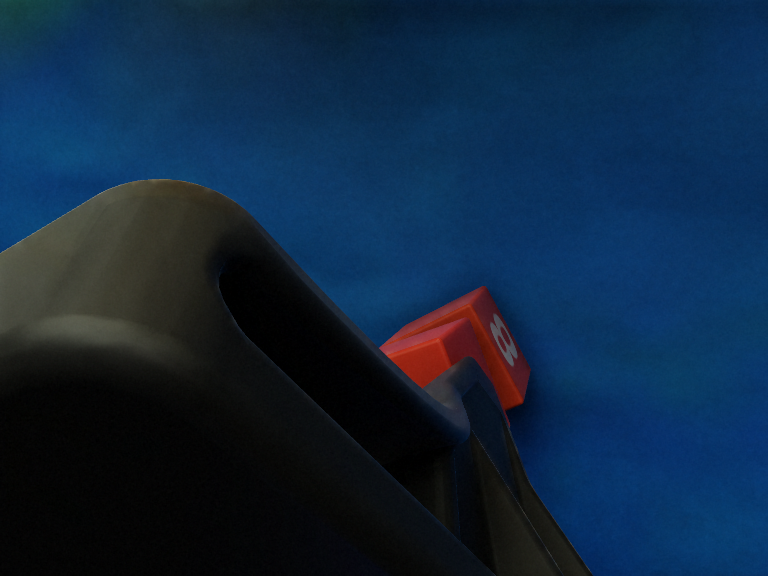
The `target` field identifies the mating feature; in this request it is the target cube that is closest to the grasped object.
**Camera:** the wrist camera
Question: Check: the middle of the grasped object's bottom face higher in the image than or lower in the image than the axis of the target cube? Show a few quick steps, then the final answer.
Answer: Leading end at (437, 387), target cube at (447, 376)
Gap along the axis ≈ 4.6 mm
Pushed straight on, it lands at (440, 382)
Its miss has a component of 6.4 px toward the bottom of the picture
Scale that way ≈ 3.59 px/mm
Offset = 6.4 / 3.59 = 1.8 mm
=> lower
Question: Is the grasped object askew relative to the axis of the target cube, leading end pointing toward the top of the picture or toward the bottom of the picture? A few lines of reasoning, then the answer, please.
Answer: Leading end at (437, 387)
10 mm back along its center line: (426, 398)
If it were straight, that would be at (428, 401)
The difference has a component of 2.4 px toward the top of the picture
At about 3.9 px/mm, that's 2.4 / 3.9 = 0.6 mm
Its tail end leans asin(0.6 / 10) = 3° that way, so its leading end points toward the bottom of the picture
=> down
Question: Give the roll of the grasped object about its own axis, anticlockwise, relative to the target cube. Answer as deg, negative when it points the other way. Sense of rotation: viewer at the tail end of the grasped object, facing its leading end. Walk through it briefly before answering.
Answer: Across its leading end, its midline runs from (416, 334) to (457, 441)
Matched to the target cube, that would run from (411, 336) to (463, 439)
So it's rolled about 6° clockwise
=> -6
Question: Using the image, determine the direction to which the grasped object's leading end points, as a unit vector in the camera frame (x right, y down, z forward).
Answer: [0.34, -0.10, 0.94]
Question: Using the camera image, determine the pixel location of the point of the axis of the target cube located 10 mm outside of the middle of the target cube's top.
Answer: (439, 388)
